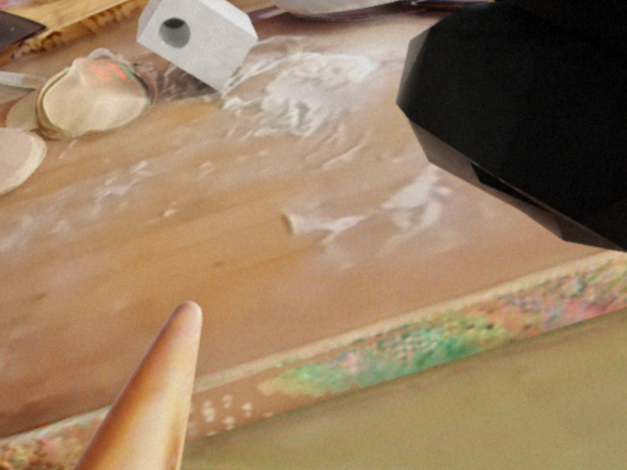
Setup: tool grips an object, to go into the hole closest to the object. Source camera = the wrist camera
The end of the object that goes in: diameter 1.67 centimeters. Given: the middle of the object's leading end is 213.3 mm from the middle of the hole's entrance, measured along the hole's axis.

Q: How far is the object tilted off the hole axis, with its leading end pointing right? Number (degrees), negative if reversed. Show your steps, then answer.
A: Leading end at (191, 306)
30 mm back along its center line: (152, 410)
If it were straight, that would be at (197, 413)
The difference has a component of 45.8 px left
At about 5.18 px/mm, that's 45.8 / 5.18 = 8.8 mm
Its back end leans asin(8.8 / 30) = 17° that way, so its leading end points right
Answer: 17
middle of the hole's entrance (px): (174, 33)
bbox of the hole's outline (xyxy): [158, 17, 190, 49]
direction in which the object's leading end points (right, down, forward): [0.24, -0.52, 0.82]
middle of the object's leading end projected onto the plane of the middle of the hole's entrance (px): (174, 34)
